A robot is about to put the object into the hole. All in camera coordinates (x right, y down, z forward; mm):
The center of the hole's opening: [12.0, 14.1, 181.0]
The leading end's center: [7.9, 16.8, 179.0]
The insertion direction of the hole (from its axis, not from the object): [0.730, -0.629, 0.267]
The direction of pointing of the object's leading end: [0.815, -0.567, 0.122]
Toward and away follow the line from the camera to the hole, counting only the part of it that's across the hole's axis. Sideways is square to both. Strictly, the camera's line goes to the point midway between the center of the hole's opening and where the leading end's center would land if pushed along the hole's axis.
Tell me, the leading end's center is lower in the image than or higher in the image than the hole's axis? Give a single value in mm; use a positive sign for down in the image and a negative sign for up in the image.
-0.6

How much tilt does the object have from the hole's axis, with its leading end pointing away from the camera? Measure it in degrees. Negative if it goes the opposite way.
-8

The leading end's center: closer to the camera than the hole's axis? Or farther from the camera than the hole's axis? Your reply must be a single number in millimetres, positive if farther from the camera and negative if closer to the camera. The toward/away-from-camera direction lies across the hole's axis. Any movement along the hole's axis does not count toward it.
-0.6

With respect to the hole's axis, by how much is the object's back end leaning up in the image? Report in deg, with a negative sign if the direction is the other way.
7
